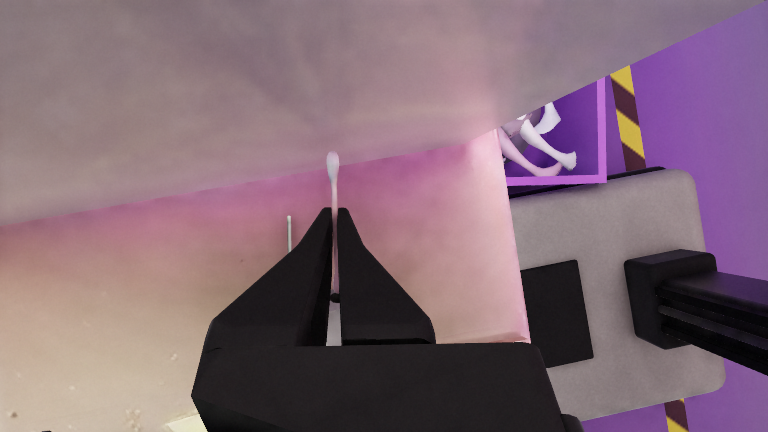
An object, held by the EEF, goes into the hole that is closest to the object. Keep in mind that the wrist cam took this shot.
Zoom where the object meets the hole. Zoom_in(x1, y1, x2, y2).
zoom_in(280, 220, 390, 330)
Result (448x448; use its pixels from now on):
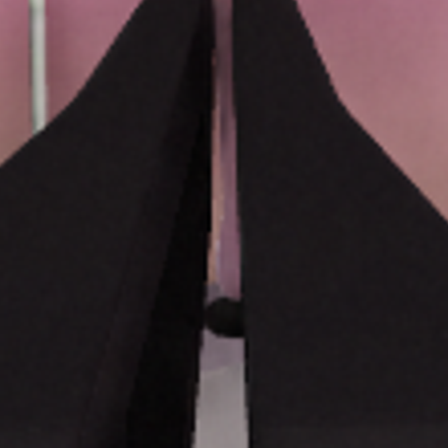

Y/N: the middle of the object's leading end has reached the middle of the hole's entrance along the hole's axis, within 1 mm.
yes

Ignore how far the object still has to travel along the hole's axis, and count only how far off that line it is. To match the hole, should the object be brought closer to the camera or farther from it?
Closer

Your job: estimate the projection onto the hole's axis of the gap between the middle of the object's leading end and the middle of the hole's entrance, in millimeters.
1

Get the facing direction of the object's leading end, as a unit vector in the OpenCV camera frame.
[-0.04, 0.74, 0.67]

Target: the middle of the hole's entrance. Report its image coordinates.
[236, 316]

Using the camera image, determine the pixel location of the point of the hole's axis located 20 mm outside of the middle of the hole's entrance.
[232, 155]

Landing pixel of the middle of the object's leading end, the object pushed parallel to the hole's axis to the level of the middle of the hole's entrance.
[237, 298]

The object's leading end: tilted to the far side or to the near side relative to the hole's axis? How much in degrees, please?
15° to the far side

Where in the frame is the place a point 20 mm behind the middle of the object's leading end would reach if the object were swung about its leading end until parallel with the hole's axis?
[232, 133]

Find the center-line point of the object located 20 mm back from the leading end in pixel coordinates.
[231, 167]

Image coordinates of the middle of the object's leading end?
[236, 293]
